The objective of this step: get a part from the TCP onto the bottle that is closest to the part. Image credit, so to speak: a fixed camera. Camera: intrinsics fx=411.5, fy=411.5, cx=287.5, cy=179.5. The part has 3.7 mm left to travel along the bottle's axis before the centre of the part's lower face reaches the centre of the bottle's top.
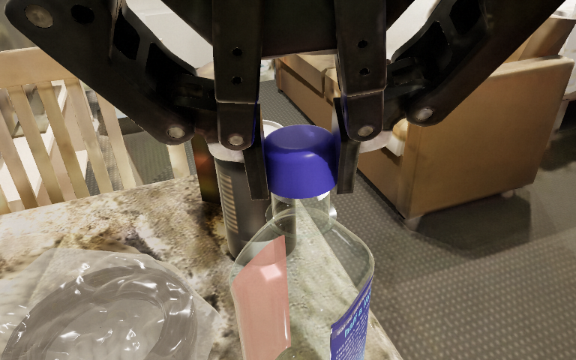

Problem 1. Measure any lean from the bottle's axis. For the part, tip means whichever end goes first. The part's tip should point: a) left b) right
a
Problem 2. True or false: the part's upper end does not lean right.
true
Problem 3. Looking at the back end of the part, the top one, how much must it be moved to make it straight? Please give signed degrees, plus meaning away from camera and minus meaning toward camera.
-2°
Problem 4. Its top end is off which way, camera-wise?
Away from the camera.
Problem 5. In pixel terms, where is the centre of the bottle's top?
(300, 187)
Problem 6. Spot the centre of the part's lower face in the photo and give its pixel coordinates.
(301, 179)
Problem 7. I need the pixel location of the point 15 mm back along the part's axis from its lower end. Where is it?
(299, 147)
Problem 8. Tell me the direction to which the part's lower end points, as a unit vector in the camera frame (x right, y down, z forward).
[0.07, 0.86, 0.51]
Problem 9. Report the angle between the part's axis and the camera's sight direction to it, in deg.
60
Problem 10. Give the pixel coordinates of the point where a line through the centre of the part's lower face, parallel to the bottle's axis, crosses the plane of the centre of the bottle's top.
(301, 186)
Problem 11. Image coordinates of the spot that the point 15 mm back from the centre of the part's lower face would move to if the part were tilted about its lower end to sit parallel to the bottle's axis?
(300, 148)
